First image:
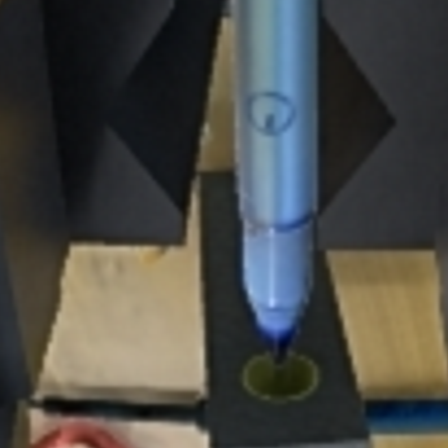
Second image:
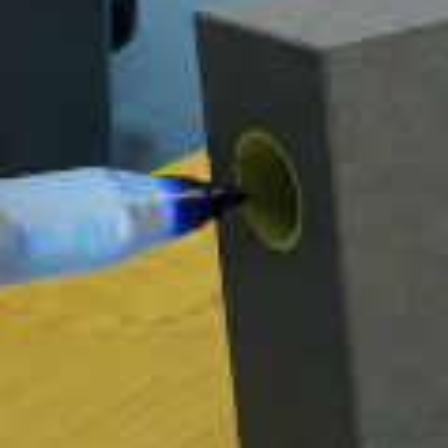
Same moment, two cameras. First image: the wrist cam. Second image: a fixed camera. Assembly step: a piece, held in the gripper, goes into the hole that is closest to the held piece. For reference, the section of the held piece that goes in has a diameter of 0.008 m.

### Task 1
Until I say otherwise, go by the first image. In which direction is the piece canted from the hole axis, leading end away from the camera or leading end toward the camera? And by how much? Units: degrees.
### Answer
away, 5.1°
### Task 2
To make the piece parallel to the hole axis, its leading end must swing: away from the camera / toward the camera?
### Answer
toward
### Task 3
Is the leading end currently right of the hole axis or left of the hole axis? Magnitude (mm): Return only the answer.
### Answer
0 mm
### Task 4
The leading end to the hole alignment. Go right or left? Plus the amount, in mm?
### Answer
0 mm
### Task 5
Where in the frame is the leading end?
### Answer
[280, 367]
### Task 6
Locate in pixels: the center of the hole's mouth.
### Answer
[280, 376]
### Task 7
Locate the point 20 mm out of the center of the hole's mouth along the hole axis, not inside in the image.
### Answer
[277, 261]
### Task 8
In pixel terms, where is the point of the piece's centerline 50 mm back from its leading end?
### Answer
[277, 58]
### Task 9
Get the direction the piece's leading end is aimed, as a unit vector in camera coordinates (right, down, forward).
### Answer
[-0.03, 0.89, 0.45]
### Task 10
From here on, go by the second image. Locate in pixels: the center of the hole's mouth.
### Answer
[267, 189]
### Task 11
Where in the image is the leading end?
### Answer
[253, 193]
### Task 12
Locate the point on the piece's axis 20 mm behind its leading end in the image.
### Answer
[58, 224]
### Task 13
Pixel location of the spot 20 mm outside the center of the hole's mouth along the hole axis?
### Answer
[75, 240]
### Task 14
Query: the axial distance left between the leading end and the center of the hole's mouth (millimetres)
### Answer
2 mm
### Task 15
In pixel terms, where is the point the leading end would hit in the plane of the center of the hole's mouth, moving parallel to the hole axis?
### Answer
[268, 189]
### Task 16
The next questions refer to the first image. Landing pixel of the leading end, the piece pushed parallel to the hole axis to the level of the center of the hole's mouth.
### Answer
[280, 376]
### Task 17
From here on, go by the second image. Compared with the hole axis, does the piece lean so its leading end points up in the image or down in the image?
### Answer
down
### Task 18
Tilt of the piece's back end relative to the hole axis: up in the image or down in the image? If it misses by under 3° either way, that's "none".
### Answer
up
